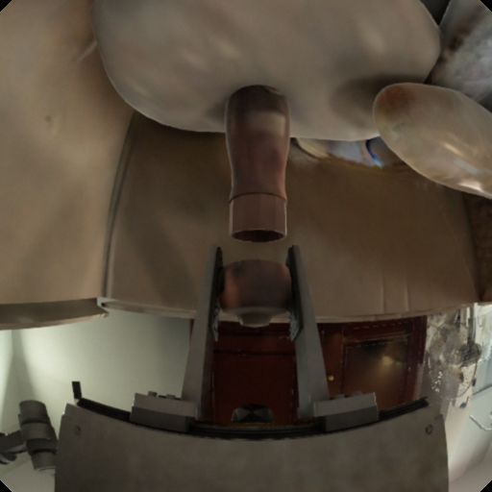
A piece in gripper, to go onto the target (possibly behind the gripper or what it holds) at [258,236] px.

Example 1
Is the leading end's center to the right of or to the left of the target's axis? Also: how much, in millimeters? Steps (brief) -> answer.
Leading end at (255, 272), target at (258, 236)
Gap along the axis ≈ 21.4 mm
Pushed straight on, it lands at (255, 235)
Its miss has a component of 2.6 px to the left
Scale that way ≈ 1.68 px/mm
Offset = 2.6 / 1.68 = 1.5 mm
=> left, 1.5 mm
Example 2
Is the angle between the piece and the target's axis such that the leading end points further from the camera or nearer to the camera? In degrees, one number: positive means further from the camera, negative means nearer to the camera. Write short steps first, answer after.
If it were straight, the piece would be seen about 85° from end-on
It's seen about 71° from end-on
Its tail end leans 85 - 71 = 14° nearer to the camera, so its leading end points further from the camera
=> 14
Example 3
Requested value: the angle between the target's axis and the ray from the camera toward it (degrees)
76°
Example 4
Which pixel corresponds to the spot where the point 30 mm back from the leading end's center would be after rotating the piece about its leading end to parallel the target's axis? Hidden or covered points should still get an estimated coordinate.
(254, 324)
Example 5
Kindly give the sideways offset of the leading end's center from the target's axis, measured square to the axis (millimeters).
2.5 mm
